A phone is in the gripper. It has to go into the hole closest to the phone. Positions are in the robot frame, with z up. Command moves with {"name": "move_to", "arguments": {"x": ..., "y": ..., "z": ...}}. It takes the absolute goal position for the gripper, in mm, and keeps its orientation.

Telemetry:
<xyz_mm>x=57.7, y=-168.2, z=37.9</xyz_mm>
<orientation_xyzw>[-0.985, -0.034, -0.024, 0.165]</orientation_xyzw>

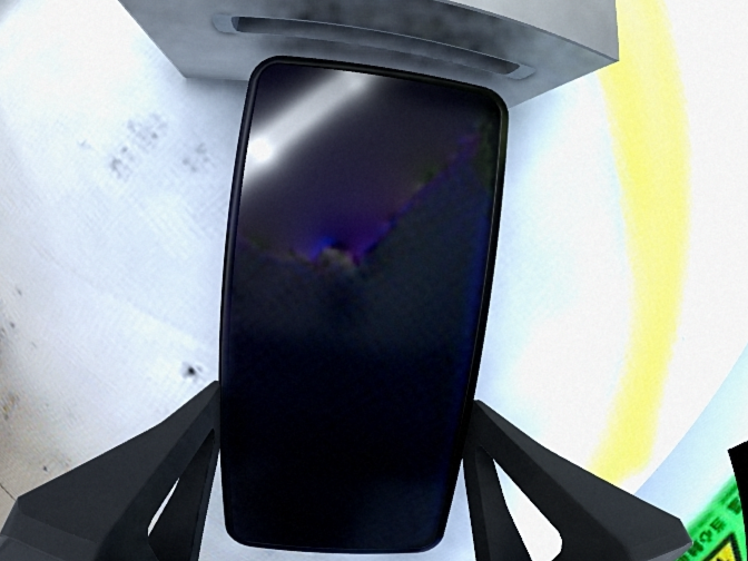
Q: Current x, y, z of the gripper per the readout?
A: x=57.7, y=-168.2, z=37.9

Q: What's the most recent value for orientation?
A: [-0.985, -0.034, -0.024, 0.165]
